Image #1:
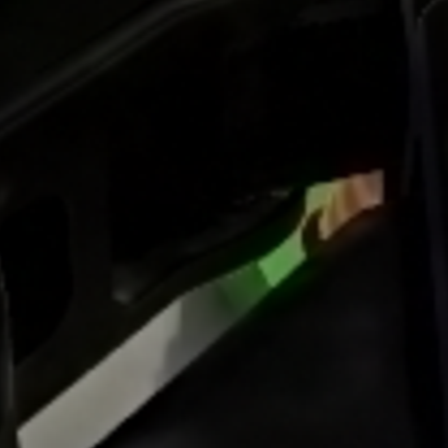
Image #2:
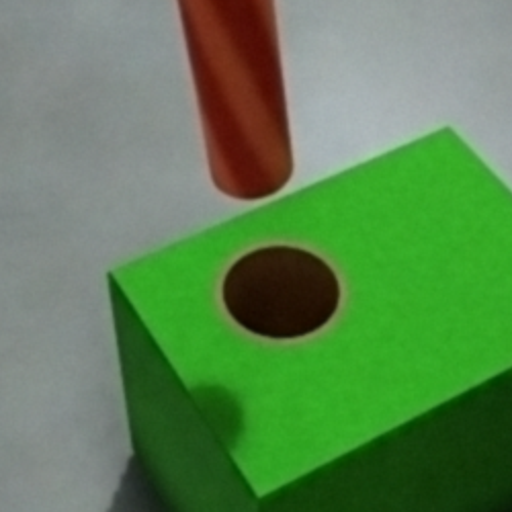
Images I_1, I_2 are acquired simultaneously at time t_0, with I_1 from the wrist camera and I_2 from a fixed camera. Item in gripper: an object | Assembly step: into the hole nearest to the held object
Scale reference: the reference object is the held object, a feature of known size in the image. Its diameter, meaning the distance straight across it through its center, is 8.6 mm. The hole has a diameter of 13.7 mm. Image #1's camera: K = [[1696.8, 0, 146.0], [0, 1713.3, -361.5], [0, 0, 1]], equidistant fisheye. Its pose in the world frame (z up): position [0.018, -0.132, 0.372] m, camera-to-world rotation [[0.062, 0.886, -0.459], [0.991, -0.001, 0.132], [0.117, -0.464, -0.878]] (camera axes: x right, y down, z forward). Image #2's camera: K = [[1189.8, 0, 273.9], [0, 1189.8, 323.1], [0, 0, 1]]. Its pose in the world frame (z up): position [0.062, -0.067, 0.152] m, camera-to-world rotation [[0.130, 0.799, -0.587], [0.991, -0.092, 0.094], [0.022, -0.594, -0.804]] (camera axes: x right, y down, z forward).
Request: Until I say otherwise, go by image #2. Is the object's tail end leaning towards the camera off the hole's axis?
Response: No
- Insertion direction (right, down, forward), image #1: [-0.12, 0.46, 0.88]

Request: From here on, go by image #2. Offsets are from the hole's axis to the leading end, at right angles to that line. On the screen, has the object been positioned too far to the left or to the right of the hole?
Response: It has been positioned too far to the left.

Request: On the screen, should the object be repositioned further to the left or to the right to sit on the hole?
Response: It should be repositioned further to the right.
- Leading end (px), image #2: [252, 172]
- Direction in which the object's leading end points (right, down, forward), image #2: [0.10, 0.64, 0.76]
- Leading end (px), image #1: [341, 226]
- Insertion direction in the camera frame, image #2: [-0.02, 0.59, 0.80]

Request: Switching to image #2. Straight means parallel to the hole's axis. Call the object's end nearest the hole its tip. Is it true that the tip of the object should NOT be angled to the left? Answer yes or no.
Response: no

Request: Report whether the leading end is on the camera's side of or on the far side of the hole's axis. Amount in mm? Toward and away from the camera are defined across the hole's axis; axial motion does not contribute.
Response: 1.0 mm to the camera's side

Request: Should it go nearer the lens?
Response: No
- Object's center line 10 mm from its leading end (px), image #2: [240, 96]
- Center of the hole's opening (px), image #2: [281, 290]
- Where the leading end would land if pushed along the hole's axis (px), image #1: [317, 241]
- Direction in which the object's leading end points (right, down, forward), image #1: [0.00, 0.52, 0.85]
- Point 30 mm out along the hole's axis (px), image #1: [371, 215]
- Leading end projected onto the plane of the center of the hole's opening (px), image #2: [251, 296]
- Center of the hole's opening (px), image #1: [335, 238]
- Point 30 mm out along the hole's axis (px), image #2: [289, 101]
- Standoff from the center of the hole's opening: 20.8 mm
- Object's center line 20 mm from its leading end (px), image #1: [353, 202]

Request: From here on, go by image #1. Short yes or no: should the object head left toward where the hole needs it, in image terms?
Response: No

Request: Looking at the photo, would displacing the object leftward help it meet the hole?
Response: No

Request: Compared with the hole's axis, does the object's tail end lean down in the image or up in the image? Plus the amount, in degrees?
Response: 4 deg up

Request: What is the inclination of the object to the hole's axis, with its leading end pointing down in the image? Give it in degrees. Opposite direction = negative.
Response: 4
